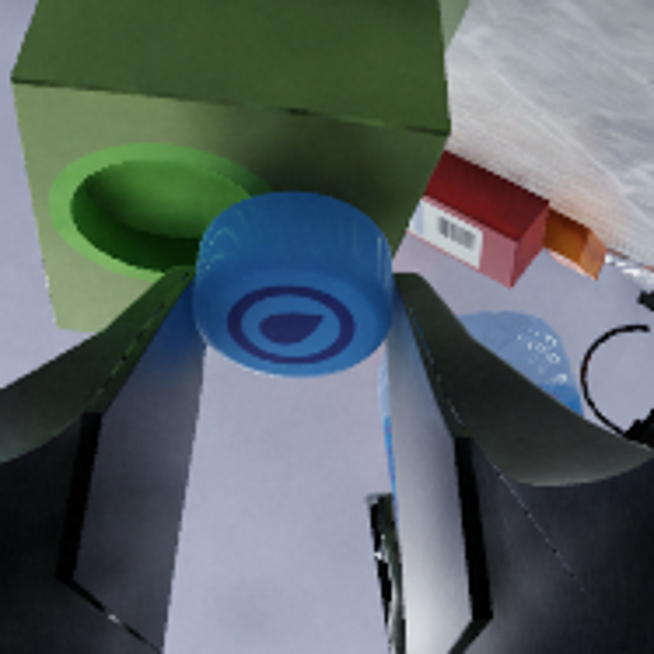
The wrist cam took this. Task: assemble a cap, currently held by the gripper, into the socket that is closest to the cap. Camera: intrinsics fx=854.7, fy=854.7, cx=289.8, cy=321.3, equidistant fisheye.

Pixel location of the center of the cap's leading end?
(295, 262)
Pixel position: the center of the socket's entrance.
(167, 222)
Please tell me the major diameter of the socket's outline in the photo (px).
196
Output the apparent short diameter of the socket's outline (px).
111
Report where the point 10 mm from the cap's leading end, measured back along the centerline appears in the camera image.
(292, 307)
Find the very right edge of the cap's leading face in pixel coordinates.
(389, 274)
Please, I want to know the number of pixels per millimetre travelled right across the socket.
5.7
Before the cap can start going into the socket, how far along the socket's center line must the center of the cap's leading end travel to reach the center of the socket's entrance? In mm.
5 mm
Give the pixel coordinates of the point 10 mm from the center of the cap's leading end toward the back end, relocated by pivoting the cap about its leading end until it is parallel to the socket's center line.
(292, 313)
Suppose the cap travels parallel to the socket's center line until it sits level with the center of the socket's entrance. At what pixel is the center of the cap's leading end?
(296, 238)
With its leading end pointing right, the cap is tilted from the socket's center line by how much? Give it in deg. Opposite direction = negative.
+1.4
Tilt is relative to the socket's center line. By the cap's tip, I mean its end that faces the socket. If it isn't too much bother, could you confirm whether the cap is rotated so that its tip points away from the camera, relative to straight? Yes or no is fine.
Yes
